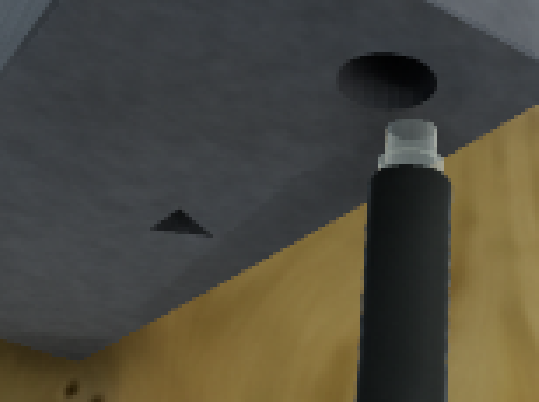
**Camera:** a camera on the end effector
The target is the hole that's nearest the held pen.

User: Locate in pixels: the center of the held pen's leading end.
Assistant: (412, 129)

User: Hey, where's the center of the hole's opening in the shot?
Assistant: (386, 82)

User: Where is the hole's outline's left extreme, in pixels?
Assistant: (335, 80)

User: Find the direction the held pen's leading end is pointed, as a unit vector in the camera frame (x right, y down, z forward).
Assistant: [0.05, -0.90, 0.44]

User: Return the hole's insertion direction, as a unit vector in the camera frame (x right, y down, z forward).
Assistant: [0.06, -0.84, 0.54]

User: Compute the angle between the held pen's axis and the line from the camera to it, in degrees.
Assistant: 65.4°

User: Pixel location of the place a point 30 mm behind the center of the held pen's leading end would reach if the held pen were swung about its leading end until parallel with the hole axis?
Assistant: (403, 347)

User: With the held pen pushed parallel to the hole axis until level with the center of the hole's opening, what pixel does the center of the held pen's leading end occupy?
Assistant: (412, 119)

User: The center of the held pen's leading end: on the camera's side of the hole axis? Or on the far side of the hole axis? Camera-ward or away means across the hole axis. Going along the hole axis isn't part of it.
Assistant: far side

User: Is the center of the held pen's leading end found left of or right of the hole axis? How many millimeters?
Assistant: right, 3.5 mm

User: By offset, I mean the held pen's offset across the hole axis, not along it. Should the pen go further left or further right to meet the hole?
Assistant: left

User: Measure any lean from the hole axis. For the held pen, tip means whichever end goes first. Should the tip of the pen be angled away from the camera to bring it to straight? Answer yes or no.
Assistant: yes

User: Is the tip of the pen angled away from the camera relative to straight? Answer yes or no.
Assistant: no

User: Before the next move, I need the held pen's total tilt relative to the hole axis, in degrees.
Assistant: 6.8°
